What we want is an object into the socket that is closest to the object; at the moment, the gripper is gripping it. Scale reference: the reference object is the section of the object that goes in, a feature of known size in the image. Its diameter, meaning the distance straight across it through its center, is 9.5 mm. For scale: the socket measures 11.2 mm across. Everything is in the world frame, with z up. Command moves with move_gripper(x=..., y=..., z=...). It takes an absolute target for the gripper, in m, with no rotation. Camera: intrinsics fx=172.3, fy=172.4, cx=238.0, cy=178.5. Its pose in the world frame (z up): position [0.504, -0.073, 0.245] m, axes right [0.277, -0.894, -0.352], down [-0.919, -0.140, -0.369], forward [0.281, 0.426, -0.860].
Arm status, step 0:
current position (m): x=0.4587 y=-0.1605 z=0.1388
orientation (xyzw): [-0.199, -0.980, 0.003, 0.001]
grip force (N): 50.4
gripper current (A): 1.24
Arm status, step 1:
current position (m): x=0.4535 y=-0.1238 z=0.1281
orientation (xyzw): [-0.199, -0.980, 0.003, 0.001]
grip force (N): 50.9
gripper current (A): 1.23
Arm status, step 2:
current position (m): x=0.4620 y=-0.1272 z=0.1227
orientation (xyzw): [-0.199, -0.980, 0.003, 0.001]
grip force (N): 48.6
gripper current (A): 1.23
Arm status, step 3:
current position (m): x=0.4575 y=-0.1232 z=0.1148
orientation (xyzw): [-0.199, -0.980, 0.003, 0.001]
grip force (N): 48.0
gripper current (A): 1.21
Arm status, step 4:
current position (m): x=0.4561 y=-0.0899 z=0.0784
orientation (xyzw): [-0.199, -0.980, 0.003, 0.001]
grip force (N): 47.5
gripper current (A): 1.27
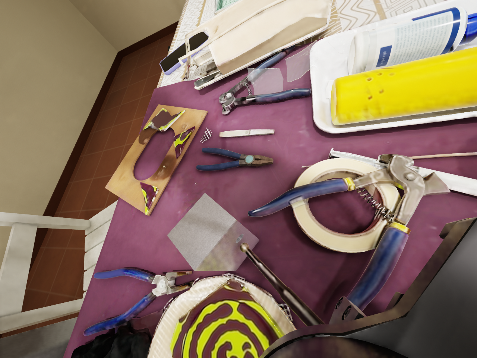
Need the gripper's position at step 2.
x=0.4620 y=-0.1272 z=0.1227
